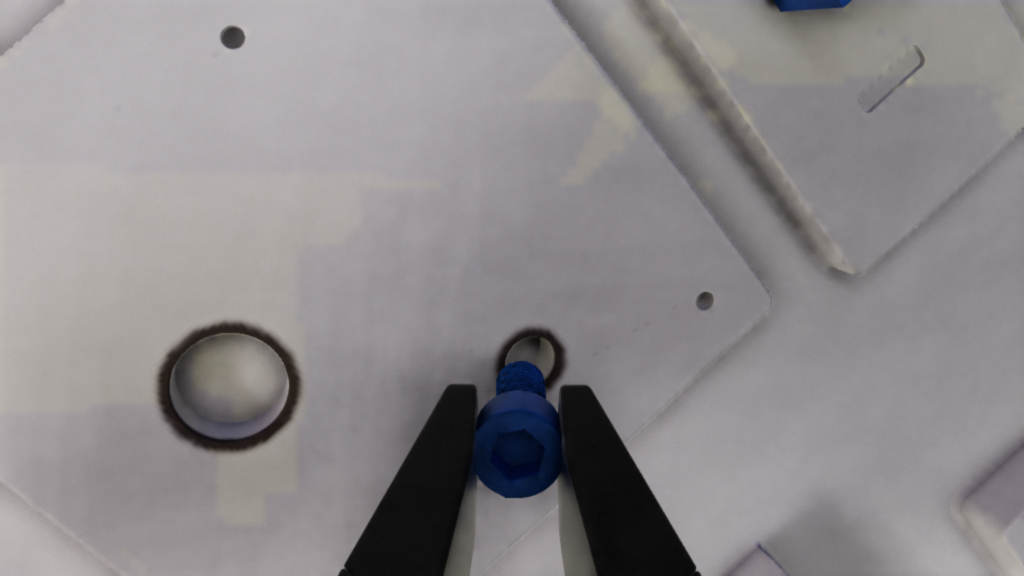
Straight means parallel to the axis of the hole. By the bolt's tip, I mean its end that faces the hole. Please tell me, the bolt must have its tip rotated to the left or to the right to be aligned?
To the left.

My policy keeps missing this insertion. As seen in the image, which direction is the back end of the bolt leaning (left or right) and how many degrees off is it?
Left, 15 degrees

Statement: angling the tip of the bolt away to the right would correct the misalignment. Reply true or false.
false

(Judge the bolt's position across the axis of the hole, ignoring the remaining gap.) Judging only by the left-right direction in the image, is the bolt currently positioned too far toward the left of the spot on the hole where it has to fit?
Yes
